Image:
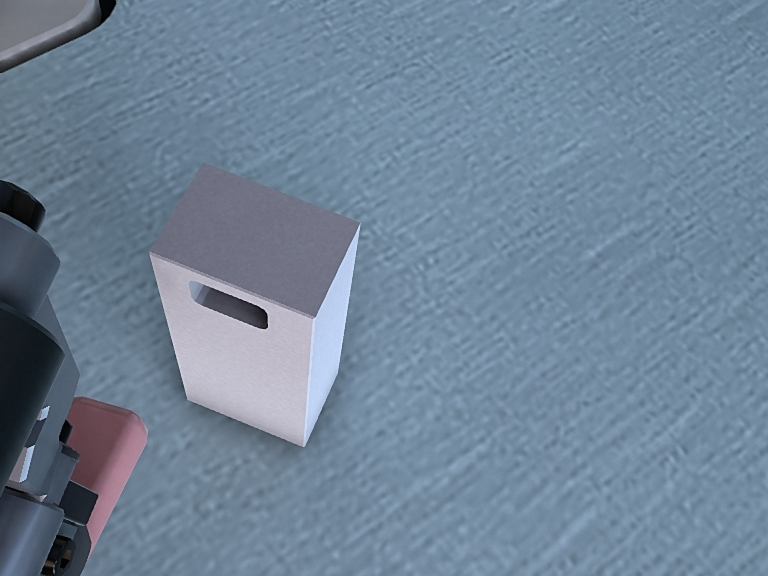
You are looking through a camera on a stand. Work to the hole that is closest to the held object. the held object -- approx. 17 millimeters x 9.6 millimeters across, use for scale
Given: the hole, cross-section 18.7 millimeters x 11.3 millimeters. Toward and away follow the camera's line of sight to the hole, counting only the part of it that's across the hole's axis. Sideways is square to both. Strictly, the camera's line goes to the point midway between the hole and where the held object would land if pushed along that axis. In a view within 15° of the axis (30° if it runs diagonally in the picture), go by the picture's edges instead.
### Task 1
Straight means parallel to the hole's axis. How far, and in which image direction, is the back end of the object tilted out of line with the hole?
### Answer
2° to the right
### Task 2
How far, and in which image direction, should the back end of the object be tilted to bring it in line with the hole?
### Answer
2° to the left
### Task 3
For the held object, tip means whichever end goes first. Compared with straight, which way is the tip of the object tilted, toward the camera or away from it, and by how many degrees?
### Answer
Away from the camera, 5°
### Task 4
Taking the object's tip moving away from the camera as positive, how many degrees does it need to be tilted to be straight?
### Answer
-5°
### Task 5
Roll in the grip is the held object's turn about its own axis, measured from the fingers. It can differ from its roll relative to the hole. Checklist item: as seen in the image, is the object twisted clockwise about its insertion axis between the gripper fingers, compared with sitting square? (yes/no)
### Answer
No
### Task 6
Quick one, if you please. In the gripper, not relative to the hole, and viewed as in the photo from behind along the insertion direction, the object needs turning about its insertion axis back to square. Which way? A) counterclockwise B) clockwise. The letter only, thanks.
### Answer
B
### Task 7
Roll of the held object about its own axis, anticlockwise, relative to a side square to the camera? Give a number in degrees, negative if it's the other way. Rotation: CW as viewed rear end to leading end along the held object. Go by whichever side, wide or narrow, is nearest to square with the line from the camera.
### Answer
27
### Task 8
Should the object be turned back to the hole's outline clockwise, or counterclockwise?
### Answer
clockwise
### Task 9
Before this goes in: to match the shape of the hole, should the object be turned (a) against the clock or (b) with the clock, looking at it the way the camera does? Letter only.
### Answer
b
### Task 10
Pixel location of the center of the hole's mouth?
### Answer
(228, 305)
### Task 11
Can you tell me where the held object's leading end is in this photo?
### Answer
(113, 409)
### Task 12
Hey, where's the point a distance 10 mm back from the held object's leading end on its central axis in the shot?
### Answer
(89, 454)
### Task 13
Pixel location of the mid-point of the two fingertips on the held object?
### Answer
(37, 557)
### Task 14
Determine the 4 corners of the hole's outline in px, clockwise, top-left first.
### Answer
(187, 277), (267, 309), (268, 331), (192, 301)
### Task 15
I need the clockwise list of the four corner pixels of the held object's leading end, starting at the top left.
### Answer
(71, 389), (141, 409), (153, 429), (85, 410)
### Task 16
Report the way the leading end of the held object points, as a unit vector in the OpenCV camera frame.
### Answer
[0.30, -0.79, 0.53]
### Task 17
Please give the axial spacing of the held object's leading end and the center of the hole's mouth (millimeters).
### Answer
31 mm
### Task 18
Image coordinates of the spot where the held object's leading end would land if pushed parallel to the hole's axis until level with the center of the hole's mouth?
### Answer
(184, 285)
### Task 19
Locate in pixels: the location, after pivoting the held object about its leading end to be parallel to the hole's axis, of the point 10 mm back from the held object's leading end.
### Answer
(87, 454)
